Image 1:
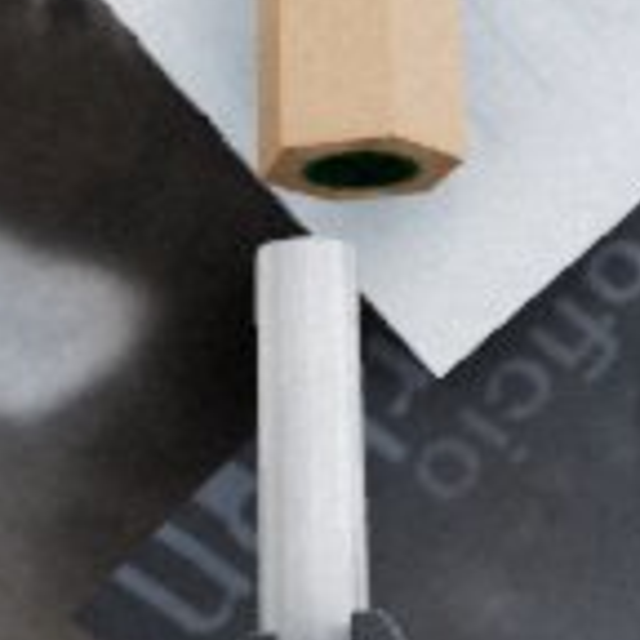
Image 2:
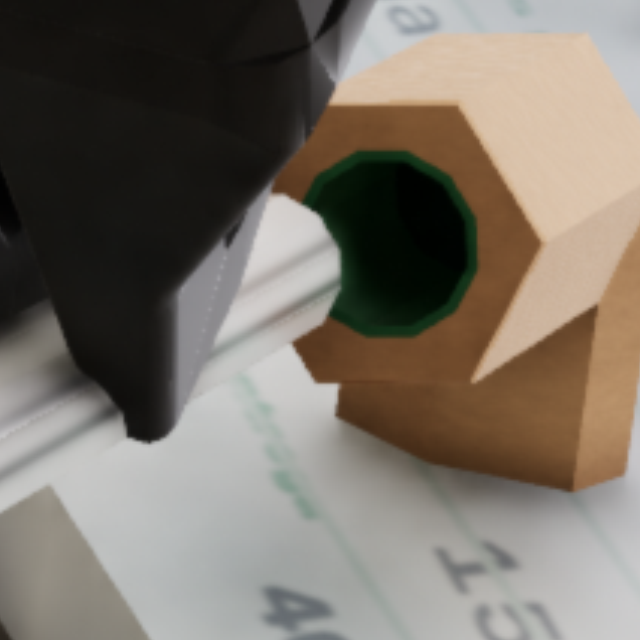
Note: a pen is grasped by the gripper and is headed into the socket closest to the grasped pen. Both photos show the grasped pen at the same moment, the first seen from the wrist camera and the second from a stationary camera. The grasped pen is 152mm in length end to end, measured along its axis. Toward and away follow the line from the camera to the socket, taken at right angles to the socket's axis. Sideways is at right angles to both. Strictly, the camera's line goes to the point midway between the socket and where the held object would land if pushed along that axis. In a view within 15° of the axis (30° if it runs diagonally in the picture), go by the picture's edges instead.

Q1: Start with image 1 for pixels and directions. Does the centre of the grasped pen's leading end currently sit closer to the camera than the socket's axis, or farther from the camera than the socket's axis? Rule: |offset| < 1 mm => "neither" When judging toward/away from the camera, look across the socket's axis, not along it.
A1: Farther
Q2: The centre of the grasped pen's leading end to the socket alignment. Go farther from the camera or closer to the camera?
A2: Closer
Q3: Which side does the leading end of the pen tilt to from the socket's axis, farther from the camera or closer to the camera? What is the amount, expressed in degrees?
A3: 0°
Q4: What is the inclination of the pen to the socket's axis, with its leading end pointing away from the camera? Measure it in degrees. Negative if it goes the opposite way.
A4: 0
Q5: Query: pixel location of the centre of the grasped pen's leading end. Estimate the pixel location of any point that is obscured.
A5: [306, 251]
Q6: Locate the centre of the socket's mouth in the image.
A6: [360, 171]
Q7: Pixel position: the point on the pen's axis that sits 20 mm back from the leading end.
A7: [310, 450]
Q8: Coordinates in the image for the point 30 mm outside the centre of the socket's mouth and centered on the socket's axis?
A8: [370, 470]
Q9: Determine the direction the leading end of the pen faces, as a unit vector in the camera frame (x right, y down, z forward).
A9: [-0.02, -0.96, 0.27]
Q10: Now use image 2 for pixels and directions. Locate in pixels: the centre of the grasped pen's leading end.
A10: [267, 269]
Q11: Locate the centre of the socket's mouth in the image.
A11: [385, 243]
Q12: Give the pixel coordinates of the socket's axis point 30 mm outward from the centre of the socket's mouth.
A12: [264, 314]
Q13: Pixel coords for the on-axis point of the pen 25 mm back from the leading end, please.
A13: [162, 327]
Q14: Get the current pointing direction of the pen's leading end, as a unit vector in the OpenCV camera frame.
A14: [0.20, -0.17, 0.96]
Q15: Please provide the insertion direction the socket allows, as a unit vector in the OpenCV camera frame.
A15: [0.20, -0.18, 0.96]
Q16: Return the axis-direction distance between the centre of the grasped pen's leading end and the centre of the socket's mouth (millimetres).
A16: 7.8
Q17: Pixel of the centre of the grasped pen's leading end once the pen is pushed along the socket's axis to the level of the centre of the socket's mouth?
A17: [298, 251]
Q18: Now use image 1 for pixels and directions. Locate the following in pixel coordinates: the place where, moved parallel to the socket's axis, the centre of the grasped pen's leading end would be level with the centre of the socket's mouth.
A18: [305, 179]
